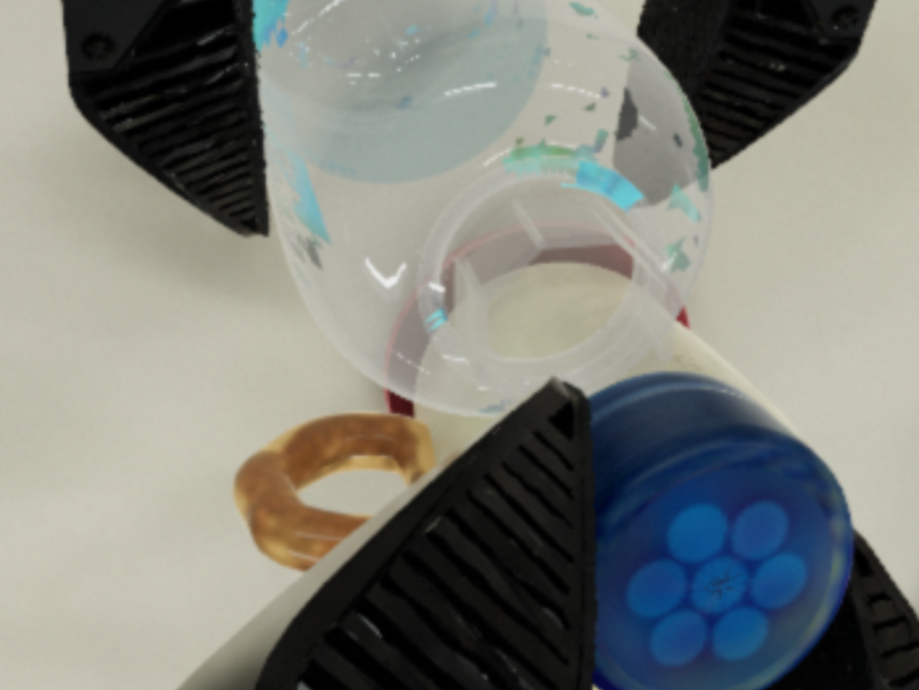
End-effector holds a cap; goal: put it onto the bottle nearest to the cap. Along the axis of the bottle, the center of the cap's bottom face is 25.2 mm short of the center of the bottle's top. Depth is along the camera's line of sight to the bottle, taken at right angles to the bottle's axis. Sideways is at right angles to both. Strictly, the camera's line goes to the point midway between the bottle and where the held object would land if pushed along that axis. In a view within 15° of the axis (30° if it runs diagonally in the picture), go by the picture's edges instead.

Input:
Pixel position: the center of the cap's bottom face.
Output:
(651, 512)
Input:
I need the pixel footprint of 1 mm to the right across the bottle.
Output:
8.7
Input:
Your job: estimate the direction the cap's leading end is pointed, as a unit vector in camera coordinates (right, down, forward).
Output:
[-0.38, -0.22, 0.90]
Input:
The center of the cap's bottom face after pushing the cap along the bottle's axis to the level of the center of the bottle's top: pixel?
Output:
(582, 397)
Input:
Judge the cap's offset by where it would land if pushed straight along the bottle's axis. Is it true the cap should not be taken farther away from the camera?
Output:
Yes
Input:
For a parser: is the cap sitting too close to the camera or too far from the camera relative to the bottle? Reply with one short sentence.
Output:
It is too far from the camera.
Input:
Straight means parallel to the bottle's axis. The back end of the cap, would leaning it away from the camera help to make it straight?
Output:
Yes
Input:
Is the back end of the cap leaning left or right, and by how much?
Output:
Right, 6°
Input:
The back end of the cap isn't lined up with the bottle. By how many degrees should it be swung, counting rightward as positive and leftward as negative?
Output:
-6°
